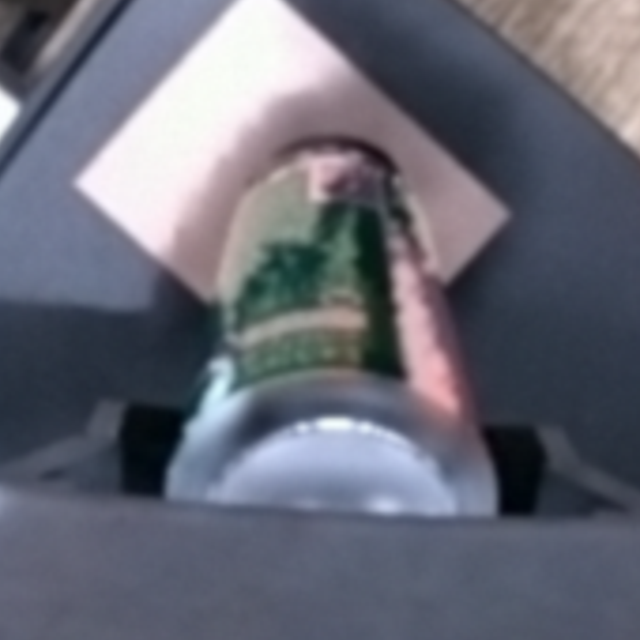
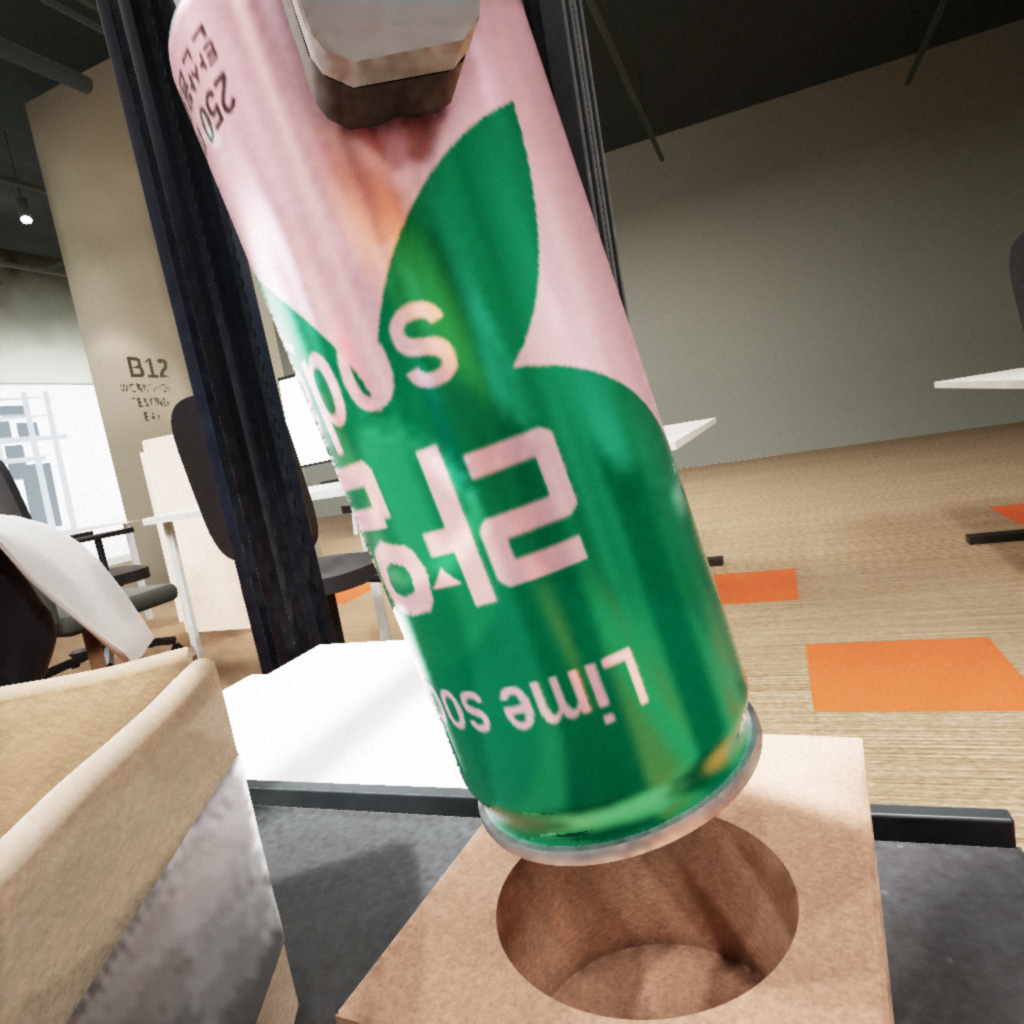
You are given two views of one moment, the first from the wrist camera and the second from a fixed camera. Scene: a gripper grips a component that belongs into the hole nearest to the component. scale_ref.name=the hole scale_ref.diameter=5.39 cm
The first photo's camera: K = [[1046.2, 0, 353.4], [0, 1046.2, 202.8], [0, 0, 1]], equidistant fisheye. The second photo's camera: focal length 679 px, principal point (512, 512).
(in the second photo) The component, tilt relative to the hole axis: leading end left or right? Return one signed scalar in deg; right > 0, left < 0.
10

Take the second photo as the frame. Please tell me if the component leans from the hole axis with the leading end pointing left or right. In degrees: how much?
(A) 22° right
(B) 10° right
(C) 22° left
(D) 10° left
B

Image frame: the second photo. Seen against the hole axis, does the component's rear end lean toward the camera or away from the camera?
toward
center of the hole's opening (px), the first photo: (329, 226)
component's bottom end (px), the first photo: (329, 241)
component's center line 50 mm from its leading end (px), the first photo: (329, 317)
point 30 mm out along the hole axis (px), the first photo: (332, 243)
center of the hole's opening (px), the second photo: (640, 891)
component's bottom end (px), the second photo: (616, 761)
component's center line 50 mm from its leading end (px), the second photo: (520, 503)
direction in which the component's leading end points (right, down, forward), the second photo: [0.35, 0.93, 0.15]
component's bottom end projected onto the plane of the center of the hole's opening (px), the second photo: (637, 890)
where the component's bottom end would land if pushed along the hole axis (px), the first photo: (327, 227)

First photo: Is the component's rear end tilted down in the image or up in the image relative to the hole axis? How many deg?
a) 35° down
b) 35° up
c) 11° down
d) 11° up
c

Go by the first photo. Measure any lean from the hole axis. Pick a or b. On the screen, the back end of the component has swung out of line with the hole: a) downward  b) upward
a

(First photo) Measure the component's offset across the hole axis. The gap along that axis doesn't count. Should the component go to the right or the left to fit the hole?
It should go to the right.

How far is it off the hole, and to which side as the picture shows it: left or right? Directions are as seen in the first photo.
1 mm to the left
